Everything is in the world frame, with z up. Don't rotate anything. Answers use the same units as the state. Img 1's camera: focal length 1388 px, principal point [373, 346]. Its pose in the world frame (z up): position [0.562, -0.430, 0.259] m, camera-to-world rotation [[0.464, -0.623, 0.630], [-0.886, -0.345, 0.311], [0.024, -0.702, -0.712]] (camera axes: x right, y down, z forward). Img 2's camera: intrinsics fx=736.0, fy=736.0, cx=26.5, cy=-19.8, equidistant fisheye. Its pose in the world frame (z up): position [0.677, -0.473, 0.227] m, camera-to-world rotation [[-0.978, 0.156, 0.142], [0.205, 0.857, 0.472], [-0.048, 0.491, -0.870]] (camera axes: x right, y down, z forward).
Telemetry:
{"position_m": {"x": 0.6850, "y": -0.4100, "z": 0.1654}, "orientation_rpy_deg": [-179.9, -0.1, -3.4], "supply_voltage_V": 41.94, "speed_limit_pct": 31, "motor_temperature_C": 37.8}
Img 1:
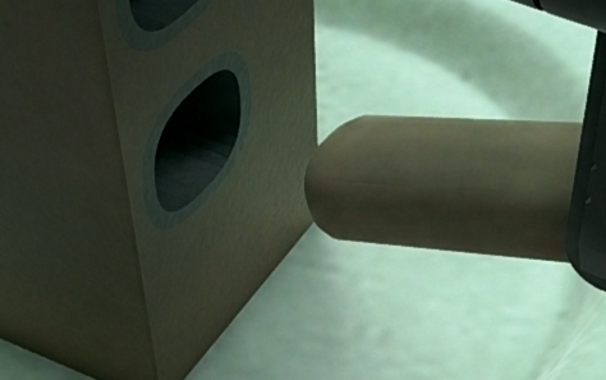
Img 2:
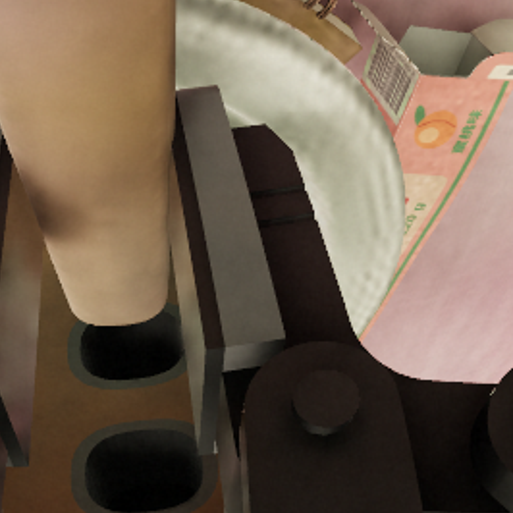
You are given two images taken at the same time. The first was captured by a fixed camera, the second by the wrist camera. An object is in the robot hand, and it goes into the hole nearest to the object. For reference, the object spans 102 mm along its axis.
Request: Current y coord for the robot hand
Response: -0.4100 m
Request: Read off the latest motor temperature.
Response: 37.8 C
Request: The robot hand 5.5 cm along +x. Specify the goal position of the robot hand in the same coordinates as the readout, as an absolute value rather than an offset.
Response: {"x": 0.7400, "y": -0.4100, "z": 0.1654}
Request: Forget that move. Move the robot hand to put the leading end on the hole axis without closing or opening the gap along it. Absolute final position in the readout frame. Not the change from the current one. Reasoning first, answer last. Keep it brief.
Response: Now at {"x": 0.6850, "y": -0.4100, "z": 0.1654}
Move by {"x": -0.0003, "y": 0.0000, "z": -0.0023}
x: 0.6850 - 0.0003 = 0.6847
y: -0.4100 + 0.0000 = -0.4100
z: 0.1654 - 0.0023 = 0.1631
Final answer: {"x": 0.6847, "y": -0.4100, "z": 0.1631}
